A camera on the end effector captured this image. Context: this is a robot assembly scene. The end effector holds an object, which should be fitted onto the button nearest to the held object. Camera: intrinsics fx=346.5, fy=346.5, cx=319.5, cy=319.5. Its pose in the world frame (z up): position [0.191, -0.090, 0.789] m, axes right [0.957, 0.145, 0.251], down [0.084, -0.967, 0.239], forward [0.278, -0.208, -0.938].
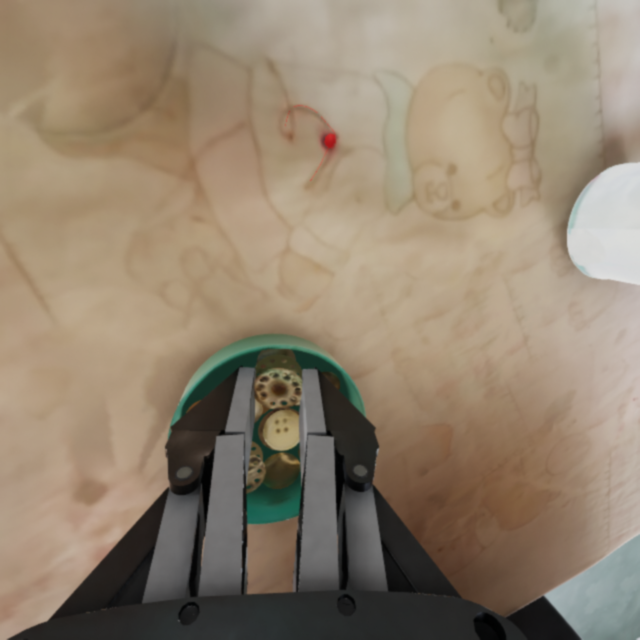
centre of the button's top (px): (276, 363)
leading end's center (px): (278, 374)
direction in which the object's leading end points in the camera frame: [-0.08, -0.44, 0.89]
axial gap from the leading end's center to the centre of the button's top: 7.9 mm
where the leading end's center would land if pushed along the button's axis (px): (275, 367)
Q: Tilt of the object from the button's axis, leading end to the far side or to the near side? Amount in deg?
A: near side, 9°
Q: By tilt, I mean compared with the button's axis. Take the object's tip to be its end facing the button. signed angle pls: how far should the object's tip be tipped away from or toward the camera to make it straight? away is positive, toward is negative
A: +9°
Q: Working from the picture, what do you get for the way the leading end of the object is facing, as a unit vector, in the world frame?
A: [0.13, 0.23, -0.96]
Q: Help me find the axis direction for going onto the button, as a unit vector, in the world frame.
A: [0.00, 0.00, -1.00]
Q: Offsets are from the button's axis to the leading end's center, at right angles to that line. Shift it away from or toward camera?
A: Toward
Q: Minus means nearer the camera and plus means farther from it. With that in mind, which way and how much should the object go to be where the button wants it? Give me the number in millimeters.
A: -1.6 mm
